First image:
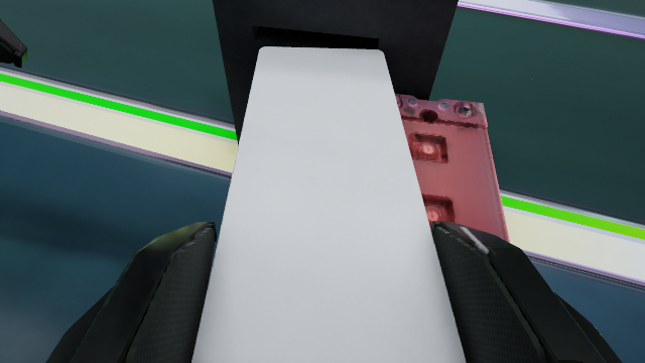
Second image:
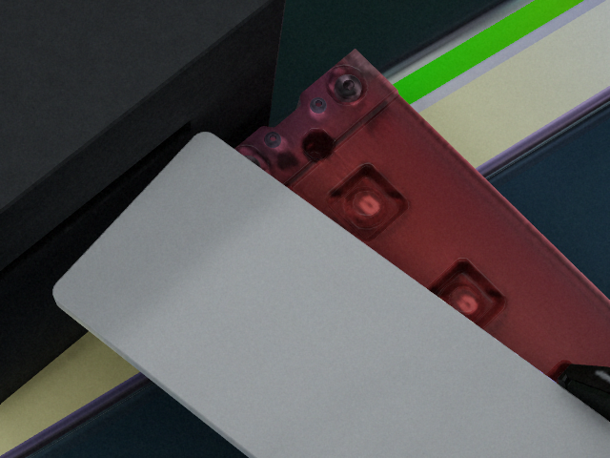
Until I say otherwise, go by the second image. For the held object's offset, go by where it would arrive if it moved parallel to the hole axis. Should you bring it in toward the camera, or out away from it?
In toward the camera
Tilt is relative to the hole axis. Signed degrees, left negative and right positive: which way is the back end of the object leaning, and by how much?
+9°
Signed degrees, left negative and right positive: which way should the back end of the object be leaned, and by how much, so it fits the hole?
-9°
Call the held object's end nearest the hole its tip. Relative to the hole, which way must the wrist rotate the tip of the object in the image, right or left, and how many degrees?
Right, 9 degrees
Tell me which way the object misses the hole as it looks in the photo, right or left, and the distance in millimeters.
Right, 3.5 millimeters
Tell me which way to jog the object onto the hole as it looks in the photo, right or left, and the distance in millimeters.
Left, 3.5 millimeters
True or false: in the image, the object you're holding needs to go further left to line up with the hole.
True
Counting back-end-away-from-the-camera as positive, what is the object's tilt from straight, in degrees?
-5 degrees
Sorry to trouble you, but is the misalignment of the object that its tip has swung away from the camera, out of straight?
Yes
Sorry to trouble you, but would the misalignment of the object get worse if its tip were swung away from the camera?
Yes
